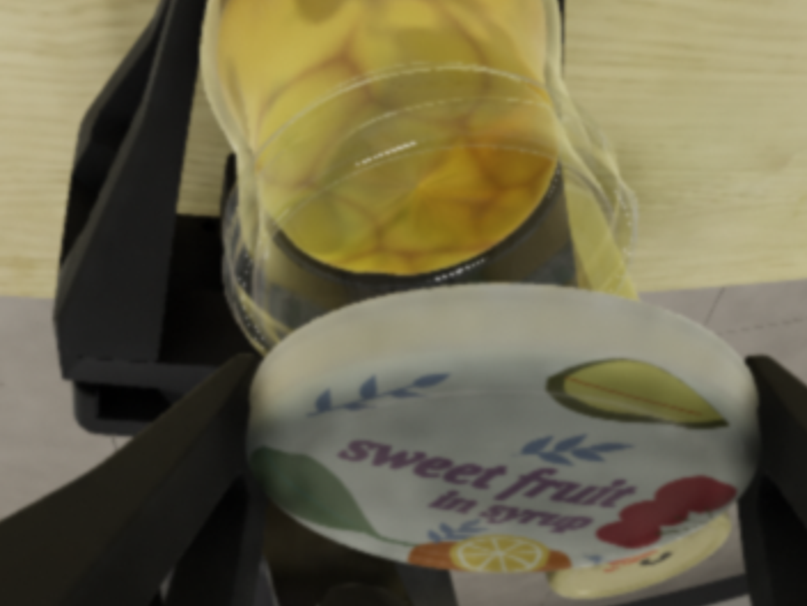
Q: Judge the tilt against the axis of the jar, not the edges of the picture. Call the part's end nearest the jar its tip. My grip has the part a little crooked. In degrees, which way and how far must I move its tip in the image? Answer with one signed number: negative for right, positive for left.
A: 14°

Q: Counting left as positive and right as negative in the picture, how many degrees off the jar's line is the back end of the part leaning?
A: 14°

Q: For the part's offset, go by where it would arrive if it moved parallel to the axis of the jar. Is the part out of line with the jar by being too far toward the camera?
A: No

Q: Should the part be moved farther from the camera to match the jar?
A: No

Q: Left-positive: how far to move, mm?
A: 2.8 mm

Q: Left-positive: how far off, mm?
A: -2.8 mm

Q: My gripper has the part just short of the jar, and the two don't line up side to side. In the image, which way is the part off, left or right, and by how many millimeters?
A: Right, 2.8 mm
